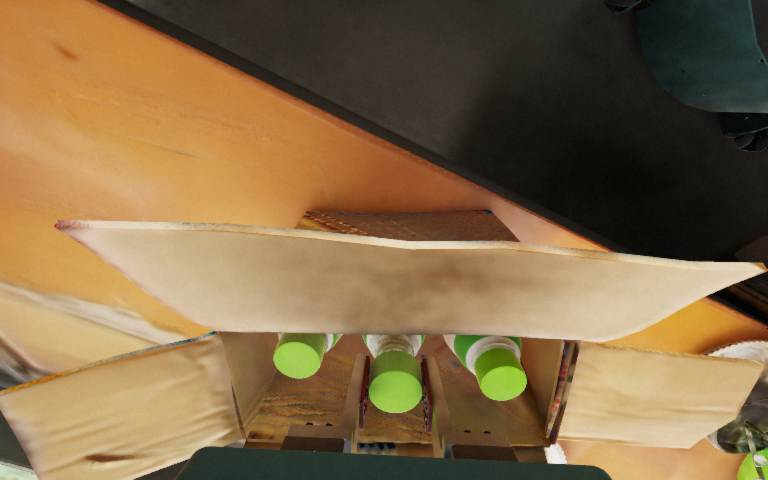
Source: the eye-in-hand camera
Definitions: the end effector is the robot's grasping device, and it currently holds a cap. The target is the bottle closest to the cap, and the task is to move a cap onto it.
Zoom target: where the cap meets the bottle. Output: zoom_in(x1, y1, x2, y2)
zoom_in(360, 320, 460, 420)
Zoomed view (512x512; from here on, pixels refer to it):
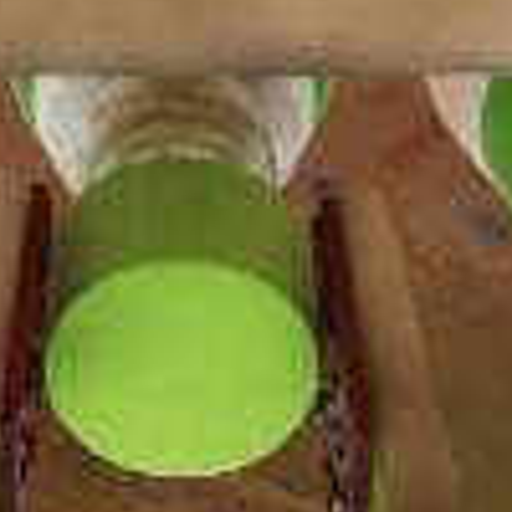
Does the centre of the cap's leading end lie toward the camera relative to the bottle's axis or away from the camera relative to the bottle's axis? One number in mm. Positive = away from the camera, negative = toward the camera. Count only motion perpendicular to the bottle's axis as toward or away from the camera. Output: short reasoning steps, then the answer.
Leading end at [179, 266], bottle at [176, 212]
Gap along the axis ≈ 15.2 mm
Pushed straight on, it lands at [177, 176]
Its miss has a component of 35.9 px toward the camera
Scale that way ≈ 6.27 px/mm
Offset = 35.9 / 6.27 = 5.7 mm
=> -5.7
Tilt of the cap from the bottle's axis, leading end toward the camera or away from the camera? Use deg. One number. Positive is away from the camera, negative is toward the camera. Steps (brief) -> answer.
If it were straight, the cap would be seen about 44° from end-on
It's seen about 41° from end-on
Its rear end leans 44 - 41 = 3° toward the camera, so its leading end points away from the camera
=> +3
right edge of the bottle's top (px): [274, 211]
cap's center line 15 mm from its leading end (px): [181, 363]
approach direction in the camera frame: [0.01, -0.38, 0.93]
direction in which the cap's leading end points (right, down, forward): [0.02, -0.33, 0.95]
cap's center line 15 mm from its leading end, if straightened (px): [181, 369]
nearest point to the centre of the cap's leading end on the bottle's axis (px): [178, 304]
